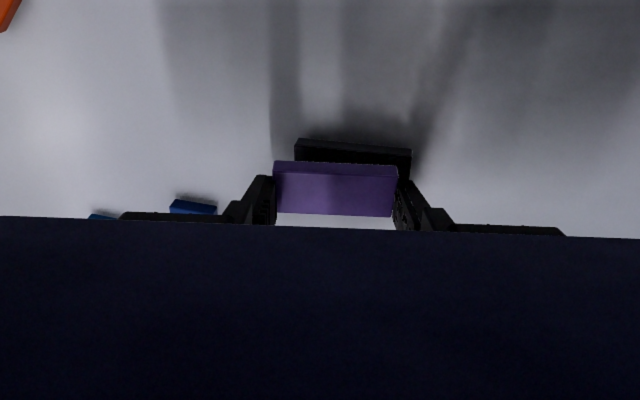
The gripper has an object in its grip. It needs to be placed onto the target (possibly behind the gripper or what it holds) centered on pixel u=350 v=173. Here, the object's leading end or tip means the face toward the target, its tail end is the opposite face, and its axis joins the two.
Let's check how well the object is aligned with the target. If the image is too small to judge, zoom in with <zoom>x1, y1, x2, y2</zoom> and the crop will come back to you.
<zoom>250, 50, 480, 280</zoom>
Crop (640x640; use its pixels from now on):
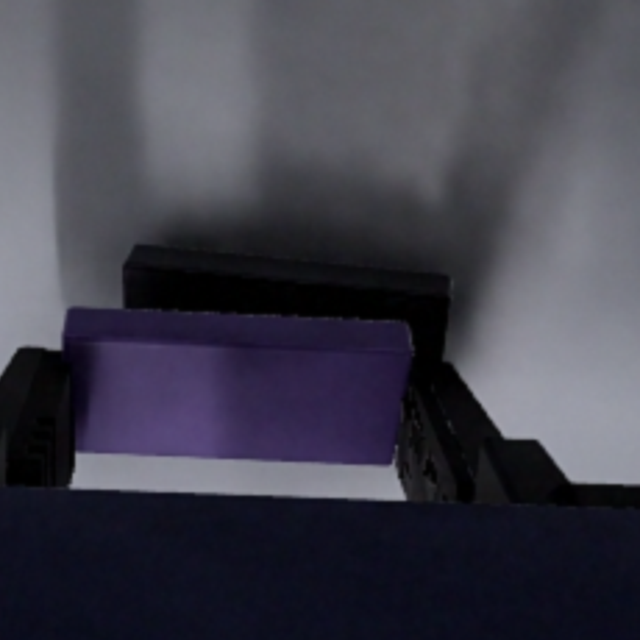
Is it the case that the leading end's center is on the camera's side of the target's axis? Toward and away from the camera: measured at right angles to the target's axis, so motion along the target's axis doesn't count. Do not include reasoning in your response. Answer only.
no
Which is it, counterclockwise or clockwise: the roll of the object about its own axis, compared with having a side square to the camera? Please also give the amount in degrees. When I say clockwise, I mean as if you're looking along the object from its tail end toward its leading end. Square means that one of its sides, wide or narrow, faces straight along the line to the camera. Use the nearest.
3° clockwise
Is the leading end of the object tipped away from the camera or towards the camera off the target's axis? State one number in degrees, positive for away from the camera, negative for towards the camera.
-4
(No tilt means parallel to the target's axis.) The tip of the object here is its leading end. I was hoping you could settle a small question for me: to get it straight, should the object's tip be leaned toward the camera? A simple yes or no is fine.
No
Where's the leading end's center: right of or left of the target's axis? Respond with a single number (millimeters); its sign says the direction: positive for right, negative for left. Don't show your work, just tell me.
-4.8
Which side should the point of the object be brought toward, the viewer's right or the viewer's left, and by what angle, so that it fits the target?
The viewer's right, 11°
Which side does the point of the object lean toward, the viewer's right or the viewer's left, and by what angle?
The viewer's left, 11°
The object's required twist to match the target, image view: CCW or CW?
CCW
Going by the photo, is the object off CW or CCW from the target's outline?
It's off 3° CW.
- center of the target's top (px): [279, 345]
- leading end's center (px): [233, 371]
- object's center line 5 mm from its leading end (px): [233, 396]
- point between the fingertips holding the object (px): [232, 413]
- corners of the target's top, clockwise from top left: [118, 262], [453, 296], [436, 425], [122, 389]
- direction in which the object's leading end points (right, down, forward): [0.02, -0.66, 0.75]
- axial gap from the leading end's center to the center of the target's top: 7.0 mm
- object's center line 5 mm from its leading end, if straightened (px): [226, 392]
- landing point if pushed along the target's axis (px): [242, 343]
